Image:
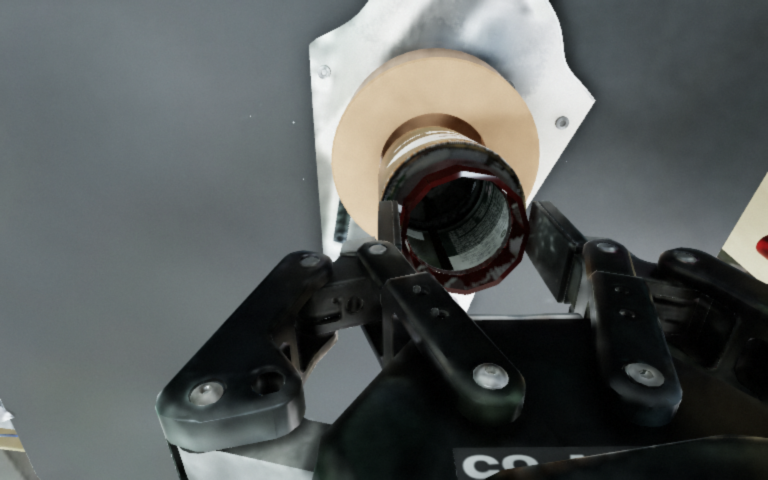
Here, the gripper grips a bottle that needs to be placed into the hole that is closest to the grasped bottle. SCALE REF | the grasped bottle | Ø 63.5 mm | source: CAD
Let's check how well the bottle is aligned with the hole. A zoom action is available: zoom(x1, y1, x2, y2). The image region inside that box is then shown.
zoom(250, 20, 640, 410)
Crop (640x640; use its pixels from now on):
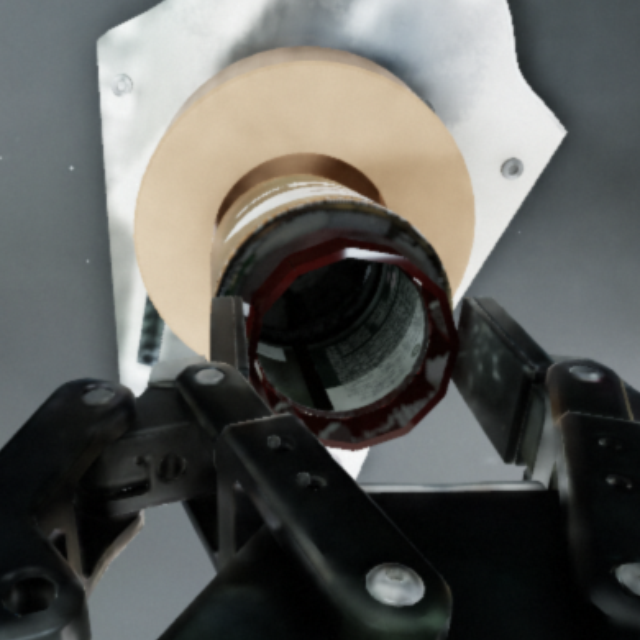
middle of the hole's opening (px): (301, 242)
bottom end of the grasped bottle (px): (294, 260)
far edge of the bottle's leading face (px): (304, 336)
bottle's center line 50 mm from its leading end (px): (313, 290)
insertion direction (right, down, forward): [0.06, -0.50, 0.86]
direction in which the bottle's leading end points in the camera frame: [-0.02, -0.32, 0.95]
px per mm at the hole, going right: 2.7
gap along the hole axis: 6 mm
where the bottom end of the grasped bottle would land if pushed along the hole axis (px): (294, 254)
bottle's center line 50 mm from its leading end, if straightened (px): (300, 320)
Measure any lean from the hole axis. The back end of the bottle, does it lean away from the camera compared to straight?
No
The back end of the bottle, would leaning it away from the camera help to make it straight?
Yes
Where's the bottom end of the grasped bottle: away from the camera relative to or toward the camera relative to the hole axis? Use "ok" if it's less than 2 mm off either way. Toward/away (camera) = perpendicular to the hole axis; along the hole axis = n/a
away
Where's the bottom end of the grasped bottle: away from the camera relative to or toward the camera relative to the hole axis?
away
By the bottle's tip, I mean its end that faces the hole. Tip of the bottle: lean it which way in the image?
Right
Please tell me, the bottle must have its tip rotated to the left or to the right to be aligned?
To the right.
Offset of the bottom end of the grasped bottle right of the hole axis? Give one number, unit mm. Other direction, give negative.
-3
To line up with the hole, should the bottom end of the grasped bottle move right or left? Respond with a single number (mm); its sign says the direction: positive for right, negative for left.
3
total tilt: 12 deg
